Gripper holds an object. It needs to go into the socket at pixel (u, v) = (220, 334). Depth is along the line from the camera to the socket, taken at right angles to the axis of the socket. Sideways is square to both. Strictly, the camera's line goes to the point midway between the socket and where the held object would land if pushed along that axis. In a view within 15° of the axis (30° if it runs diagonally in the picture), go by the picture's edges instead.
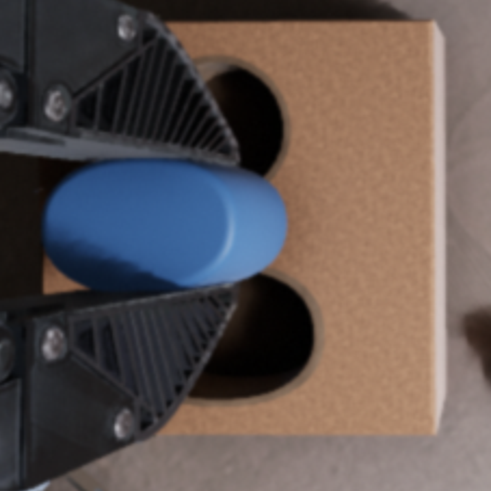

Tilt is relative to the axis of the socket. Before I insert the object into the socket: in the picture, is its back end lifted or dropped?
Lifted
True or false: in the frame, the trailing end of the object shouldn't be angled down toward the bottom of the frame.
False
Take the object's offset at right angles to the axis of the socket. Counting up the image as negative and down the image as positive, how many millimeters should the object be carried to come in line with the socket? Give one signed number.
+25.7 mm
